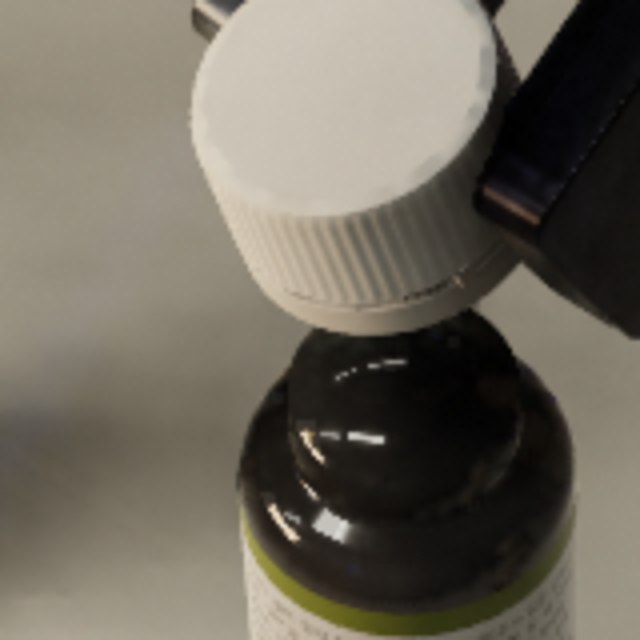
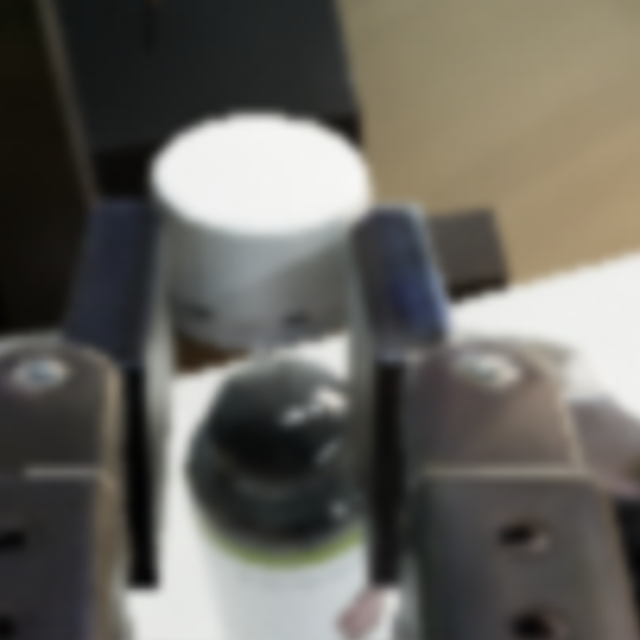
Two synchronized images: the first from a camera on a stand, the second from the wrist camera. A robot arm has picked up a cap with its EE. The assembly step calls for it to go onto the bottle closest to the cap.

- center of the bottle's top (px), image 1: [403, 384]
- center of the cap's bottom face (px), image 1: [395, 199]
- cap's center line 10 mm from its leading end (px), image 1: [357, 114]
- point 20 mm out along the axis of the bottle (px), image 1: [395, 203]
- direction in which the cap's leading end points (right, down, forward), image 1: [0.27, 0.49, 0.83]
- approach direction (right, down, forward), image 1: [0.05, 0.56, 0.82]
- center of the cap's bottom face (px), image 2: [258, 285]
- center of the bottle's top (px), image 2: [279, 412]
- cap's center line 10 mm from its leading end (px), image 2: [259, 203]
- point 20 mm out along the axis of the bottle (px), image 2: [262, 293]
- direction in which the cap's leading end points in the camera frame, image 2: [0.00, 0.79, 0.61]
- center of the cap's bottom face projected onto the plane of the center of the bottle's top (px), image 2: [276, 410]
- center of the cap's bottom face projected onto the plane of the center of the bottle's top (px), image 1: [404, 389]
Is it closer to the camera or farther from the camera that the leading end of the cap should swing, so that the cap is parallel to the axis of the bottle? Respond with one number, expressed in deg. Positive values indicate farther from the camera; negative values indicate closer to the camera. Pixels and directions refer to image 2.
+11
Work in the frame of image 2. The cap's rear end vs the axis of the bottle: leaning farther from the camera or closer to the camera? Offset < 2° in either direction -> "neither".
farther
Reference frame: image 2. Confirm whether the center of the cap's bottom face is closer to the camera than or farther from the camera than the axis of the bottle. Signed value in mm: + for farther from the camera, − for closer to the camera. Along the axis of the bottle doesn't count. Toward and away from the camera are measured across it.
+0.3
